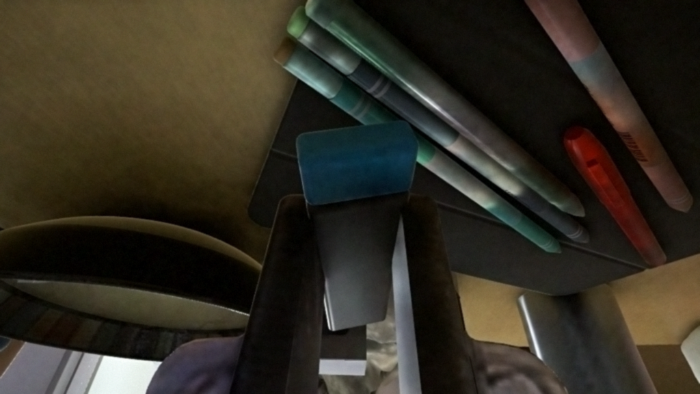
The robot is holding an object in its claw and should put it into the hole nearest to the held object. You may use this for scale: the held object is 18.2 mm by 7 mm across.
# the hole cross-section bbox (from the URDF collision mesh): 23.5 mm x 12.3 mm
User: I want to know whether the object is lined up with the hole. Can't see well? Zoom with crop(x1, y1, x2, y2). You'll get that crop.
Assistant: crop(240, 154, 480, 394)
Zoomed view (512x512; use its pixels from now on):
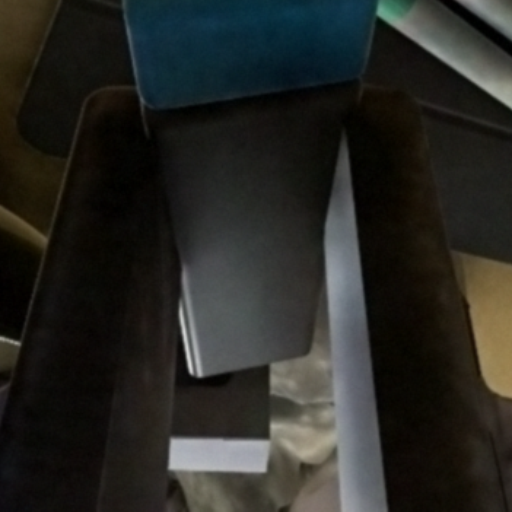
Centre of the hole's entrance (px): [168, 349]
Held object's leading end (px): [247, 346]
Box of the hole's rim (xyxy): [98, 313, 233, 386]
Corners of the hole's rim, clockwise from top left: [108, 313], [233, 316], [231, 386], [98, 383]
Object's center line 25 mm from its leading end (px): [248, 269]
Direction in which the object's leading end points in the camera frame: [0.01, 0.65, 0.76]
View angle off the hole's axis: 16 degrees
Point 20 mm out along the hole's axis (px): [156, 313]
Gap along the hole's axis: 24.2 mm
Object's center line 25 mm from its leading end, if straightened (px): [247, 286]
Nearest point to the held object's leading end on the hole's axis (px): [152, 304]
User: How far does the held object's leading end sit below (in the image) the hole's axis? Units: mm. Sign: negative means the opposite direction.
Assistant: +6.3
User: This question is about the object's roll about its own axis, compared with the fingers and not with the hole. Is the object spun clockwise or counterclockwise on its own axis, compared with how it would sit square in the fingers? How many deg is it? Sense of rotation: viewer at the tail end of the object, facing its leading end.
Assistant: 13 degrees counterclockwise
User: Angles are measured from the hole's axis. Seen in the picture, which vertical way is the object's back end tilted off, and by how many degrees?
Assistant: Up, 5°
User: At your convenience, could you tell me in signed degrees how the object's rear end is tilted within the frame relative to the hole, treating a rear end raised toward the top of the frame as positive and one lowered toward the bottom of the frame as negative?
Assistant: +5°
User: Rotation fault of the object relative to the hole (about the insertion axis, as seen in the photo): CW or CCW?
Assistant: CCW
